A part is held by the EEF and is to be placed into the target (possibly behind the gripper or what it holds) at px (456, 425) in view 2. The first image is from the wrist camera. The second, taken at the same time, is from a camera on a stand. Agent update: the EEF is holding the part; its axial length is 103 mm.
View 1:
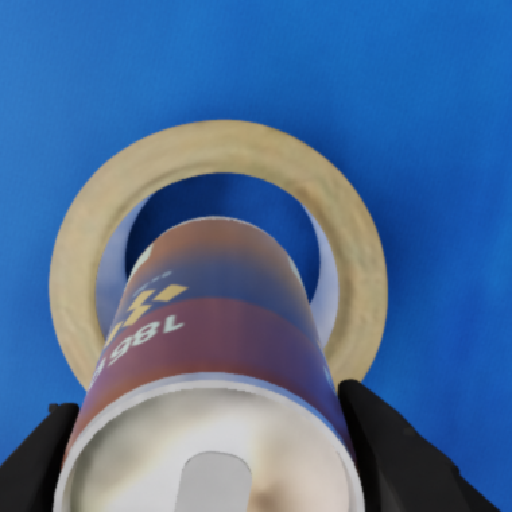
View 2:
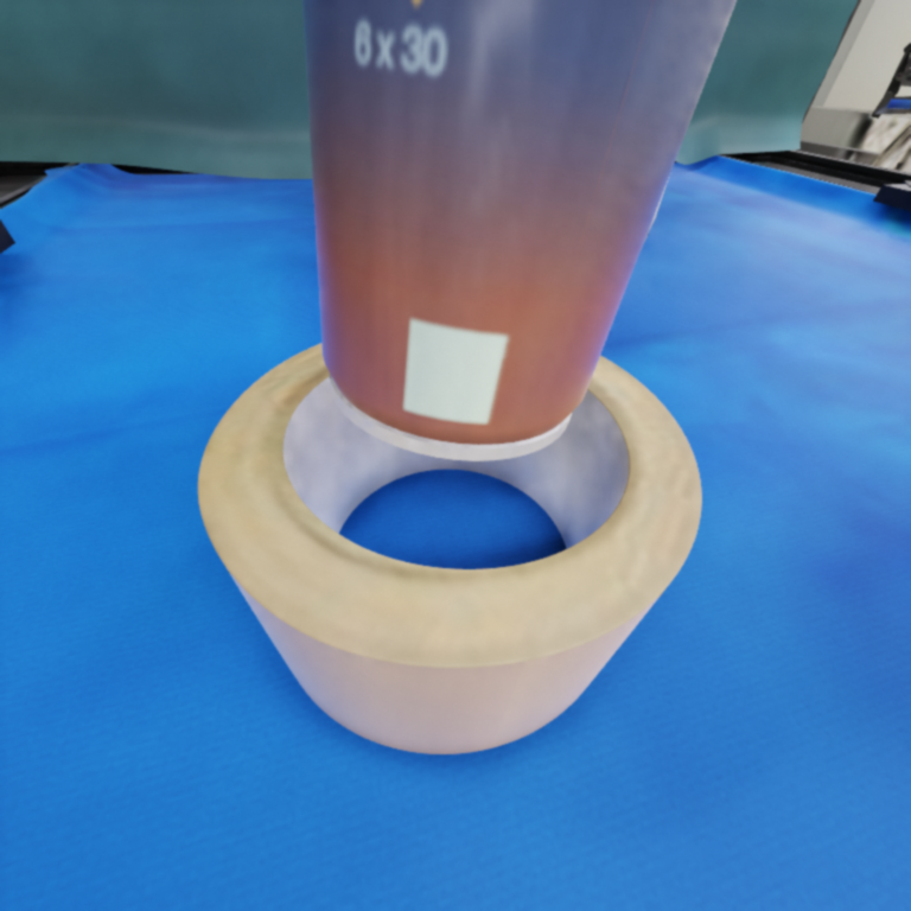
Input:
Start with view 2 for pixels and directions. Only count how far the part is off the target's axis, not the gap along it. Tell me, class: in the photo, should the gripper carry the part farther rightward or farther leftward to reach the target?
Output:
It should carry it farther rightward.
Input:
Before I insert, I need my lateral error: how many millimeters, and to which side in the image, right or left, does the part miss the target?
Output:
1.0 mm, left
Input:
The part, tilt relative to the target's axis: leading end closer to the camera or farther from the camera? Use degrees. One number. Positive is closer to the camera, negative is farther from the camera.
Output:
6
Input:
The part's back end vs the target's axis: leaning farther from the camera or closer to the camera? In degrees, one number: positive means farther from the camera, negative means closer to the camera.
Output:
6
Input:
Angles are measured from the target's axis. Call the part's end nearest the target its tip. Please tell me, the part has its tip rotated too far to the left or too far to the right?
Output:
Too far to the left.
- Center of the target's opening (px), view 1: (216, 292)
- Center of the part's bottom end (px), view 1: (215, 297)
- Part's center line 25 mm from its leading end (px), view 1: (214, 330)
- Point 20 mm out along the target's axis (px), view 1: (214, 307)
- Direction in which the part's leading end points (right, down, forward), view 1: [-0.03, -0.26, 0.97]
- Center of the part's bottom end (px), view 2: (453, 384)
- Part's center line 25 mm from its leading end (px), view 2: (473, 259)
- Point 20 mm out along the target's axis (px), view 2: (459, 348)
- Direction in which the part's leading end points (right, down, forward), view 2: [-0.14, 0.78, 0.61]
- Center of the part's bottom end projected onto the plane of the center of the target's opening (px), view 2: (452, 426)
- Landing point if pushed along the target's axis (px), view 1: (217, 289)
